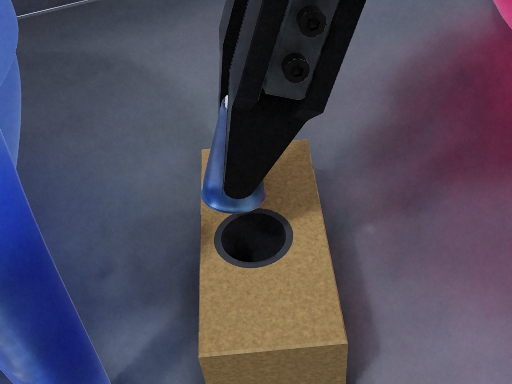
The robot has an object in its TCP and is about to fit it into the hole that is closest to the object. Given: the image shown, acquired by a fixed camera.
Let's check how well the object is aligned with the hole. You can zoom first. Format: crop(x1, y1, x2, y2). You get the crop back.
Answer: crop(130, 140, 310, 320)
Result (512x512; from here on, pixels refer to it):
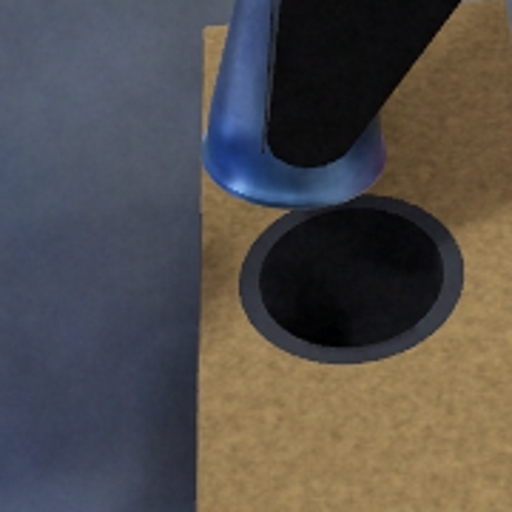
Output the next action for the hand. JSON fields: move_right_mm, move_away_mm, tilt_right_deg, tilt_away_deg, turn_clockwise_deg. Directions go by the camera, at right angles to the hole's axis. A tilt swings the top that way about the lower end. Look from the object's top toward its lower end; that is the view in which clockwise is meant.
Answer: {"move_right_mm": 4.1, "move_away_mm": -1.9, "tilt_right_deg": -8, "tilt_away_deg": -8, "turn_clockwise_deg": 0}
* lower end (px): (293, 153)
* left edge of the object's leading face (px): (201, 155)
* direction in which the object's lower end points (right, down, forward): [-0.05, 0.81, 0.58]
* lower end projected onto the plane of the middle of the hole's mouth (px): (311, 267)
